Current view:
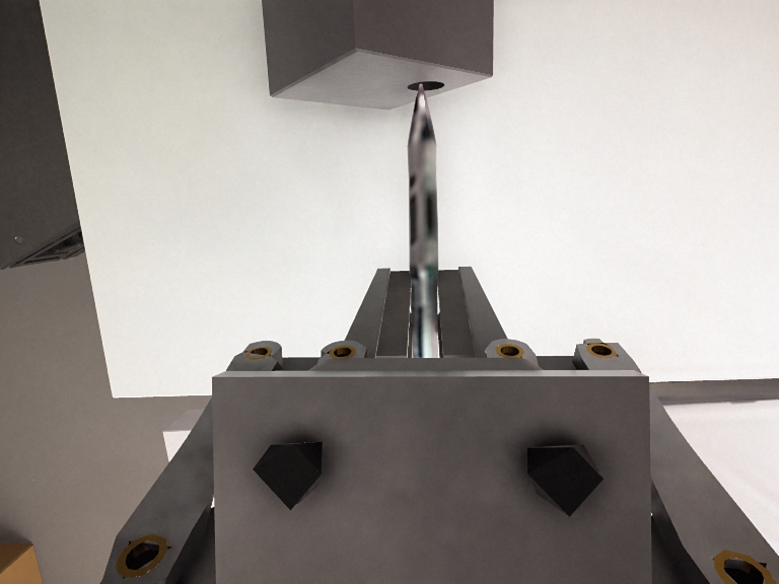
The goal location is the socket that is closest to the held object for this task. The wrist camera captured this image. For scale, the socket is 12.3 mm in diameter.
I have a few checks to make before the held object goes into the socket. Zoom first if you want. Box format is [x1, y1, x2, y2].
[350, 30, 510, 190]
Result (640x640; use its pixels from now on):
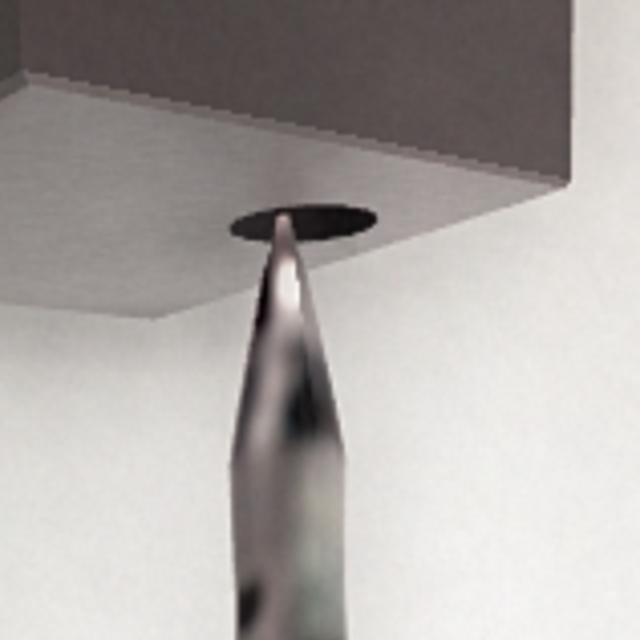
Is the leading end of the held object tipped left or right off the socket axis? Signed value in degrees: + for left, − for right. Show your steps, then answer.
Leading end at [283, 216]
30 mm back along its center line: [288, 597]
If it were straight, that would be at [292, 597]
The difference has a component of 3.9 px left
At about 11.85 px/mm, that's 3.9 / 11.85 = 0.3 mm
Its rear end leans asin(0.3 / 30) = 1° that way, so its leading end points right
=> -1
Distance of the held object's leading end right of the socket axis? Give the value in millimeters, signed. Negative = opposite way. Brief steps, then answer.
Leading end at [283, 216], socket at [303, 224]
Gap along the axis ≈ 0.1 mm
Pushed straight in, it lands at [283, 215]
Its miss has a component of 19.5 px left
Scale that way ≈ 12.2 px/mm
Offset = 19.5 / 12.2 = 1.6 mm
=> -1.6
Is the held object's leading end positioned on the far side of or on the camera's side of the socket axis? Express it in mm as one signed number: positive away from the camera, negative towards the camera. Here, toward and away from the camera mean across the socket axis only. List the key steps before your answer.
Leading end at [283, 216], socket at [303, 224]
Gap along the axis ≈ 0.1 mm
Pushed straight in, it lands at [283, 215]
Its miss has a component of 10.5 px towards the camera
Scale that way ≈ 3.1 px/mm
Offset = 10.5 / 3.1 = 3.4 mm
=> -3.4
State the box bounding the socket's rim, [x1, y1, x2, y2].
[228, 204, 378, 243]
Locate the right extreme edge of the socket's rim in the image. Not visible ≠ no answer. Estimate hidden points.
[379, 219]
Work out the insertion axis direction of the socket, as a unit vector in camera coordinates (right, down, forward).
[-0.04, -0.98, -0.19]
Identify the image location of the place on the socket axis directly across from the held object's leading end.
[303, 225]
